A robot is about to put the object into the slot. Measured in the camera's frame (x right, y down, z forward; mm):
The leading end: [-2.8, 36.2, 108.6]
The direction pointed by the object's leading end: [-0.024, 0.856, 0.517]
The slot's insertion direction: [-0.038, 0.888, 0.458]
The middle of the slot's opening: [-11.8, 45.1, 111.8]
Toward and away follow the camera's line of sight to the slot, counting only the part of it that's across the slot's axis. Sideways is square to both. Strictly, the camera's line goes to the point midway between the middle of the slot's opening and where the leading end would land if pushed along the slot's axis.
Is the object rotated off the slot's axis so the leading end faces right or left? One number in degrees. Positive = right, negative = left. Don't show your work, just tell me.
+1.0
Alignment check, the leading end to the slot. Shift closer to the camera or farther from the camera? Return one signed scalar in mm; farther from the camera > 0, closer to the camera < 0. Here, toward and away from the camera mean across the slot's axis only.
-0.9
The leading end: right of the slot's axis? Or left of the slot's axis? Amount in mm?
Right, 8.6 mm
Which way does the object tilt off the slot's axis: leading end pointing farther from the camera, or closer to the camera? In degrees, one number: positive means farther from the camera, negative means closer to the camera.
+3.8
